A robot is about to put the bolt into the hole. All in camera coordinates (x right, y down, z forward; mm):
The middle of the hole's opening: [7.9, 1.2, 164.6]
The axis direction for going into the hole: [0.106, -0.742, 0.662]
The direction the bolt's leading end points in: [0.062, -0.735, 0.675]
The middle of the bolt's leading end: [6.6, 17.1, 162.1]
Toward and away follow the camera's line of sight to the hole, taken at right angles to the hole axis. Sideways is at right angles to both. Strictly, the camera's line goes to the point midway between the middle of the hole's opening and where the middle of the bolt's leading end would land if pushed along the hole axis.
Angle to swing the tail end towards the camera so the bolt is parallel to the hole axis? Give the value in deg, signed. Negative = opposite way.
-1

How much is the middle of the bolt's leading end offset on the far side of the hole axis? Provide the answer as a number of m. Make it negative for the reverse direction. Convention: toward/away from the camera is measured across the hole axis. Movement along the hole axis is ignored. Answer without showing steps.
0.0086

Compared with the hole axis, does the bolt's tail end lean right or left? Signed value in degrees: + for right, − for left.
2
